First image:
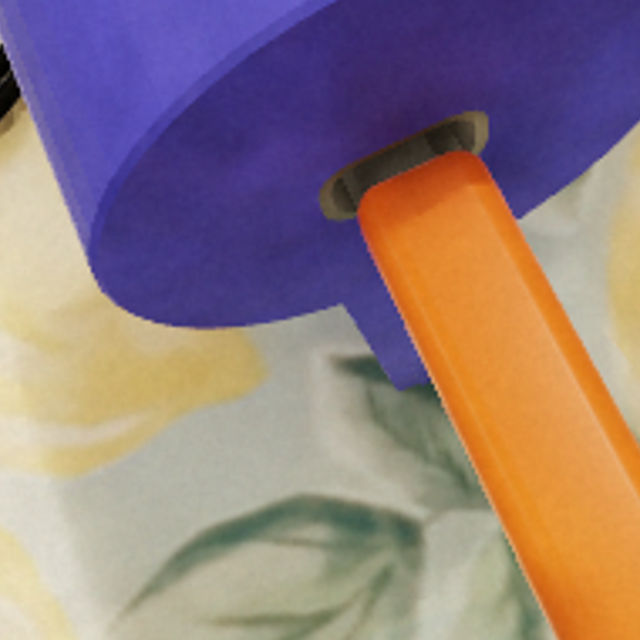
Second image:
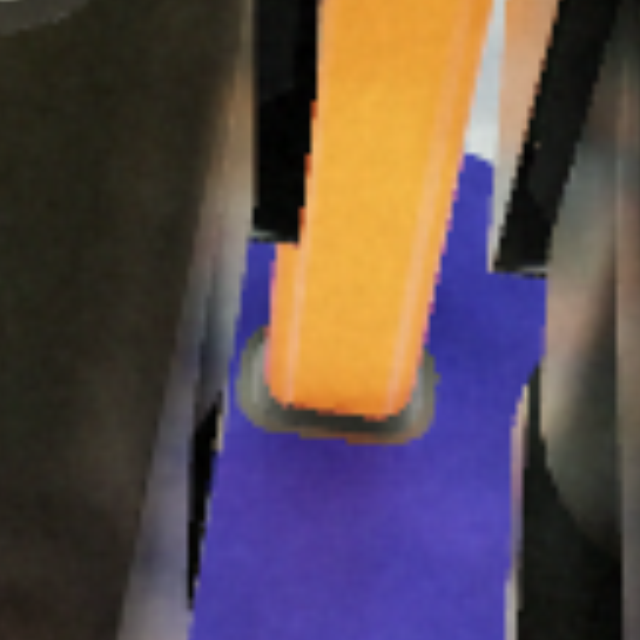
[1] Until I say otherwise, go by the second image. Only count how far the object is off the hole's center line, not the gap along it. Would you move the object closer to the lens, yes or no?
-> No
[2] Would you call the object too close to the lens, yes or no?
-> Yes
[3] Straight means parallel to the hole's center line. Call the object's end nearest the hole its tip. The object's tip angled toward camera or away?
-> away
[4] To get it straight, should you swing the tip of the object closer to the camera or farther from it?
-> closer
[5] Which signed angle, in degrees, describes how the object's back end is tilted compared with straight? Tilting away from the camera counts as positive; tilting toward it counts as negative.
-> -5°
